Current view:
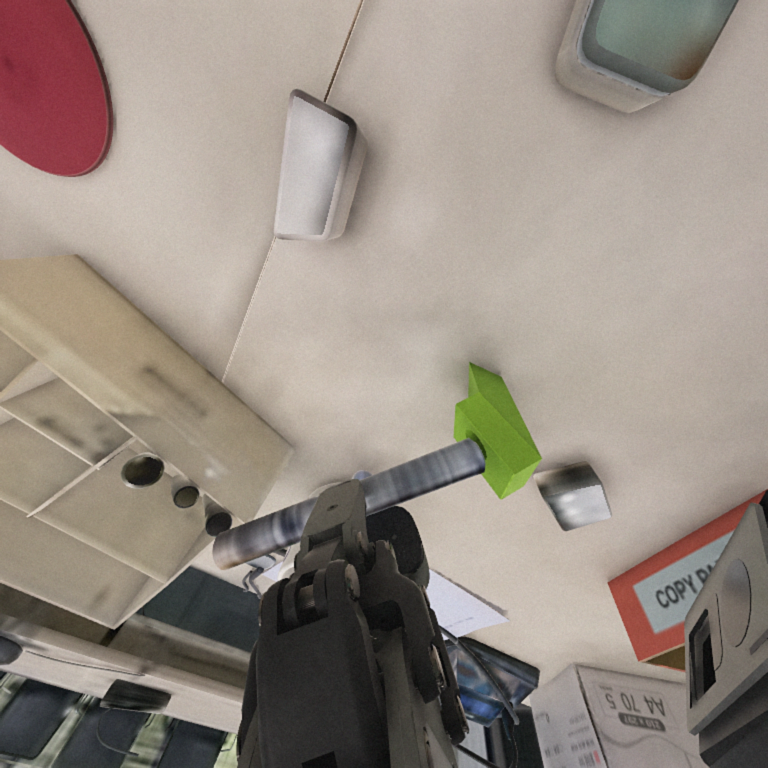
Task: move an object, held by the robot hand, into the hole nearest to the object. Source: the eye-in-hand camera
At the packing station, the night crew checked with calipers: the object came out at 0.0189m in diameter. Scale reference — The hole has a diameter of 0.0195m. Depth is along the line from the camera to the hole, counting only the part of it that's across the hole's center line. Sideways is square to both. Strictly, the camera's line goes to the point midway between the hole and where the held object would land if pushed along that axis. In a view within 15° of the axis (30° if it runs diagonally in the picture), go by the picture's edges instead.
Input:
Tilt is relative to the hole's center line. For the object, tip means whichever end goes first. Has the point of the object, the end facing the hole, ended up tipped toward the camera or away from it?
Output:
Toward the camera
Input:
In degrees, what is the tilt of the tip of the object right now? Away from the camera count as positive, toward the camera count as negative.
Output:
-4°
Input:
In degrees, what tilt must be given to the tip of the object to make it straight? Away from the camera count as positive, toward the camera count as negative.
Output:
+4°
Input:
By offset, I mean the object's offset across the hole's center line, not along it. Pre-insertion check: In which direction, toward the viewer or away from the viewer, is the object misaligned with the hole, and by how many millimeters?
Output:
Toward the viewer, 13 mm
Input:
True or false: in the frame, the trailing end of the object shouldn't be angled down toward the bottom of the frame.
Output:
False
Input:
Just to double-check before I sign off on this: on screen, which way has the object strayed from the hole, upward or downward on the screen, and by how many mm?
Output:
Downward, 5 mm
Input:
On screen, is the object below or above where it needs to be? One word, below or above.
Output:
below
